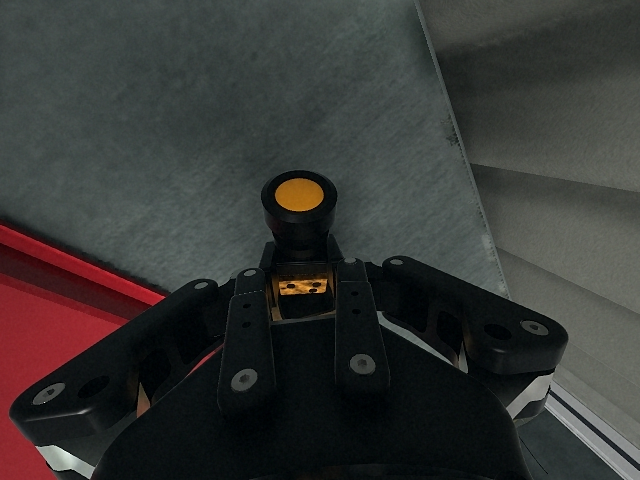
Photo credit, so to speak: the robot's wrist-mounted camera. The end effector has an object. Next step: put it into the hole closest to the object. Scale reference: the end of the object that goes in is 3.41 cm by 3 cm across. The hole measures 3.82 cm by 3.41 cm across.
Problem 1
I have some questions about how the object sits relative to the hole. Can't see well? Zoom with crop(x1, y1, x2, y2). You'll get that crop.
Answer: crop(200, 140, 440, 380)
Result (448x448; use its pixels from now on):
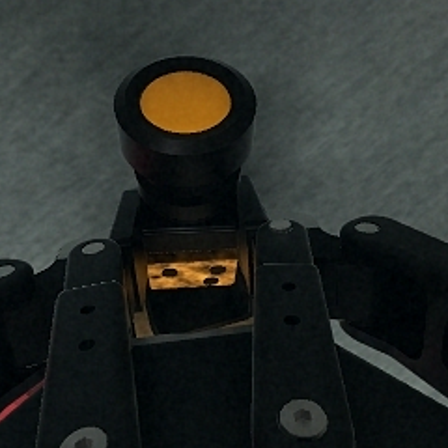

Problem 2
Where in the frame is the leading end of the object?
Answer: (190, 244)

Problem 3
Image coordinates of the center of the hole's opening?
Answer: (193, 282)

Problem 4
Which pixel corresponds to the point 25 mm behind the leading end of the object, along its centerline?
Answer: (189, 205)

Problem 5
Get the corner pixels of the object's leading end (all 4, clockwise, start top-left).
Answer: (151, 207), (226, 203), (234, 285), (150, 290)

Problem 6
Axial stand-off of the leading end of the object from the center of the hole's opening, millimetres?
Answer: 15 mm

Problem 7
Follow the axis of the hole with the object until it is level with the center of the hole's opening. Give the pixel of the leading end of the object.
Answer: (192, 271)

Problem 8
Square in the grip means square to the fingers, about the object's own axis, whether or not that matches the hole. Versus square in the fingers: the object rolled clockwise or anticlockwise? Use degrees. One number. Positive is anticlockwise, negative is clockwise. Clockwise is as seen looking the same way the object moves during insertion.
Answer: -2.0

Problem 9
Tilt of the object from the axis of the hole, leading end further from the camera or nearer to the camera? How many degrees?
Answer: 12.9° further

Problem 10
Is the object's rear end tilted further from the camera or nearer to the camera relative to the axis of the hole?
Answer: nearer

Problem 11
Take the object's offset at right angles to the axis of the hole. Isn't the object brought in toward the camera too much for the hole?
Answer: No

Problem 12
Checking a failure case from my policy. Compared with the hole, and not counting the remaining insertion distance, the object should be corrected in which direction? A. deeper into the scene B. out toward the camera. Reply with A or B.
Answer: B

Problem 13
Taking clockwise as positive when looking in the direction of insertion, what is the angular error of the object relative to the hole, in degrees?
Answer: 13.1°

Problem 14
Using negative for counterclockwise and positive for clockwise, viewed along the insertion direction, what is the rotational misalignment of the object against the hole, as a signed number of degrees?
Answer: +13.1°

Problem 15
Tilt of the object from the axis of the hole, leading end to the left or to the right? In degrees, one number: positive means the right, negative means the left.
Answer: -0.9
